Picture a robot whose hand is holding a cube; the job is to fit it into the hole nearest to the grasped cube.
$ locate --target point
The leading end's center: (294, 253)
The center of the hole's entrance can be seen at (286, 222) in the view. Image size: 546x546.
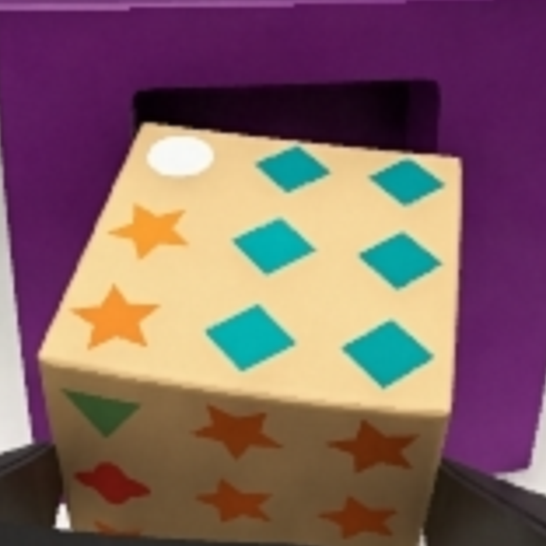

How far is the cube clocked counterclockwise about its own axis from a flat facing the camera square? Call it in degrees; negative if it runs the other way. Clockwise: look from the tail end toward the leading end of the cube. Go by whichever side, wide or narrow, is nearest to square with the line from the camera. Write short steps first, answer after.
Across its leading end, its midline runs from (149, 233) to (442, 268)
Square to the camera, that would run from (149, 221) to (439, 280)
So it's rolled about 6° counterclockwise
Answer: 6
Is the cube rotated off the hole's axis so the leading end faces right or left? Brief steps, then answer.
Leading end at (294, 253)
50 mm back along its center line: (246, 461)
If it were straight, that would be at (337, 419)
The difference has a component of 100.5 px left
At about 6.55 px/mm, that's 100.5 / 6.55 = 15.3 mm
Its tail end leans asin(15.3 / 50) = 18° that way, so its leading end points right
Answer: Right
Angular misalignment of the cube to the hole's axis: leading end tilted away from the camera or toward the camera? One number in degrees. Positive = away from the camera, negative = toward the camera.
-9
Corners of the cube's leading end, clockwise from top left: (143, 117), (462, 152), (424, 364), (154, 329)
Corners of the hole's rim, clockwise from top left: (129, 88), (442, 77), (421, 331), (140, 347)
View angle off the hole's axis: 31°
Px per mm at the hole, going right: 4.9
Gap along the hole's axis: 13.3 mm
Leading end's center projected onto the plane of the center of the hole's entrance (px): (285, 219)
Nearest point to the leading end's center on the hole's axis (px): (294, 255)
